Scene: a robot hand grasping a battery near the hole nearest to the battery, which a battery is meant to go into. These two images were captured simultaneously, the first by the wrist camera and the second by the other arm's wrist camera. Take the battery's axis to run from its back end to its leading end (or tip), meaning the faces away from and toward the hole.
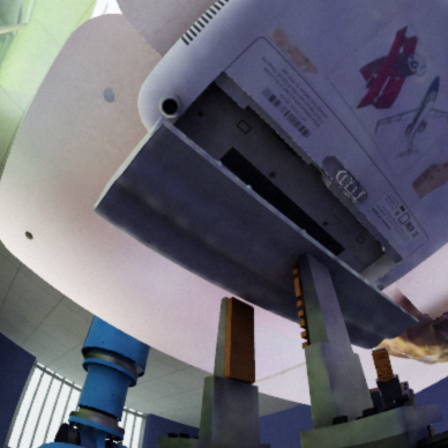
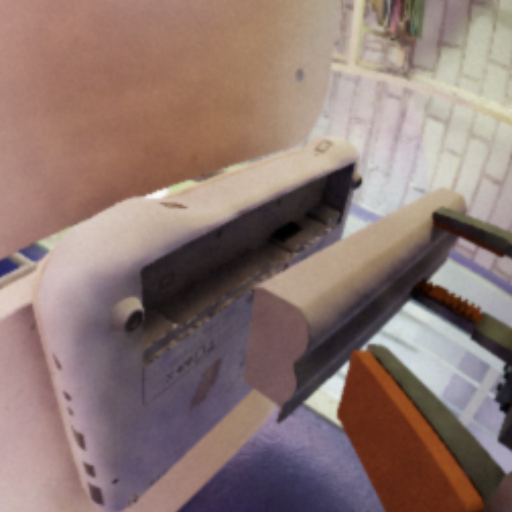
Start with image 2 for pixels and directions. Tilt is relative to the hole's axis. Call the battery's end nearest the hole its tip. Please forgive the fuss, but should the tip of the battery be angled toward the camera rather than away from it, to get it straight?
Yes
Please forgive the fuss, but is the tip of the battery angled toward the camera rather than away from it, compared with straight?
No
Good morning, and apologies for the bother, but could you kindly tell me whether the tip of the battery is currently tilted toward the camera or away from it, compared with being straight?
Away
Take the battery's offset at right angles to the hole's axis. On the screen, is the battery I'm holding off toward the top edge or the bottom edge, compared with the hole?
top
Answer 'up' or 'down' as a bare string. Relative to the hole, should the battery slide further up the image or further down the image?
down
